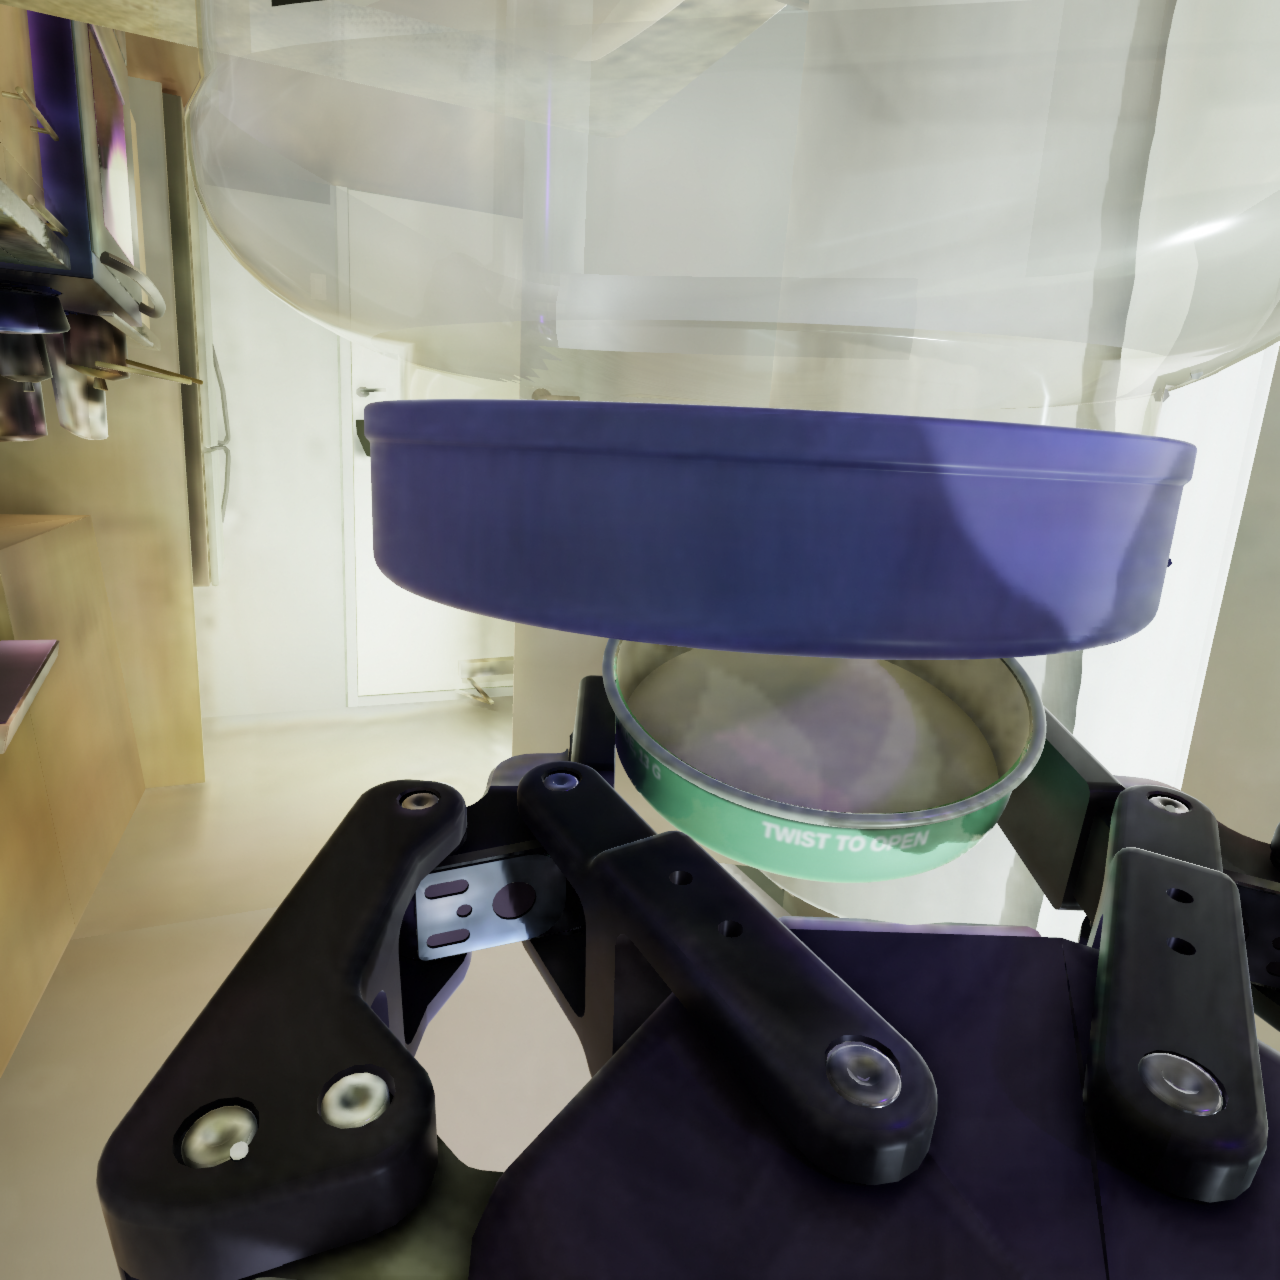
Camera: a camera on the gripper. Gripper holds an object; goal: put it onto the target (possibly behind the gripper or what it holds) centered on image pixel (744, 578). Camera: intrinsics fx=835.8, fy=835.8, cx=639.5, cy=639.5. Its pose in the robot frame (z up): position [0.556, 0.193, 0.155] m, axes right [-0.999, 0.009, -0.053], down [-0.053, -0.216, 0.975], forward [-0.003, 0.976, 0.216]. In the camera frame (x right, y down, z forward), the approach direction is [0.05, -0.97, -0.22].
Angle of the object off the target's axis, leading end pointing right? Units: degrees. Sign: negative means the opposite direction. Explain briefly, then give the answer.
Leading end at [817, 666]
10 mm back along its center line: [809, 712]
If it were straight, that would be at [812, 721]
The difference has a component of 3.0 px left
At about 5.74 px/mm, that's 3.0 / 5.74 = 0.5 mm
Its rear end leans asin(0.5 / 10) = 3° that way, so its leading end points right
=> 3
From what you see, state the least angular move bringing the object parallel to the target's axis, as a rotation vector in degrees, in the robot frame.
[20, 0, 0]
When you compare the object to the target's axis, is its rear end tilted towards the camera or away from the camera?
away
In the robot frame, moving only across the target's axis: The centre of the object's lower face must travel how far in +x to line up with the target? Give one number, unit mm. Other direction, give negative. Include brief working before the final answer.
Move right ≈ -13.4 mm, along [-0.99, -0.17, 0.00]
Move away from the camera ≈ -8.8 mm, along [-0.17, 0.99, 0.00]
x: -13.4 × -0.99 + -8.8 × -0.17 = 14.8 mm
=> 14.8
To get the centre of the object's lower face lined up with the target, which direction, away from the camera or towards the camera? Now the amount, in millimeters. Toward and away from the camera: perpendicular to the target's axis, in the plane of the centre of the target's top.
8.8 mm towards
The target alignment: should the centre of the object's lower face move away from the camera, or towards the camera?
towards
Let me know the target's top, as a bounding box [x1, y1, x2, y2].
[382, 539, 1139, 664]
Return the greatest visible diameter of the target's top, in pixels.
758
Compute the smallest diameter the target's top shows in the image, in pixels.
114
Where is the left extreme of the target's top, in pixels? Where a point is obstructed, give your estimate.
[417, 552]
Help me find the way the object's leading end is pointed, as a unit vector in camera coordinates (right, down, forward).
[0.04, -0.84, -0.54]
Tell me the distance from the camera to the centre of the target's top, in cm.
13.7 cm
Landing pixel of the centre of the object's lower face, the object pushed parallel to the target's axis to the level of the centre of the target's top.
[826, 577]
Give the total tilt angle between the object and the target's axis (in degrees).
20
